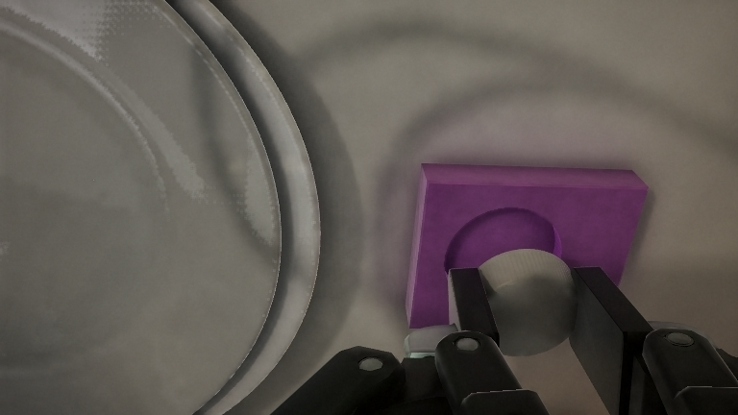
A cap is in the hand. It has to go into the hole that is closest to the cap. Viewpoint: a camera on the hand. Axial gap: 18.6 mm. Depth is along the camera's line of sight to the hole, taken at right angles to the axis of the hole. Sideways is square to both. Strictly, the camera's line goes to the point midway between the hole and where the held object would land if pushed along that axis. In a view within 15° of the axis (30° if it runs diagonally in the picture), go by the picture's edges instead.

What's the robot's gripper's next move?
Tilt the cap's rear end 2.7° right and 2.6° toward the camera, pivoting on its leading end. Move the cap 2 mm away from the camera. Then guide it straight in.

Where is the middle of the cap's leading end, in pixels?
x=518, y=293

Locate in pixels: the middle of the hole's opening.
x=503, y=259

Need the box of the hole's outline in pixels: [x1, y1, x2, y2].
[444, 207, 561, 307]

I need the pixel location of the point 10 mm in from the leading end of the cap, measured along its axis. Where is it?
x=527, y=319

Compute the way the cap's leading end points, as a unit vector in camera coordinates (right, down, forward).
[-0.04, -0.53, 0.84]

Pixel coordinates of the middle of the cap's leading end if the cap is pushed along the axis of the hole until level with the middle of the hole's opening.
x=501, y=254

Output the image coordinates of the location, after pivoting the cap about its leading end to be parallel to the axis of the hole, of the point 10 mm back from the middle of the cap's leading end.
x=528, y=317
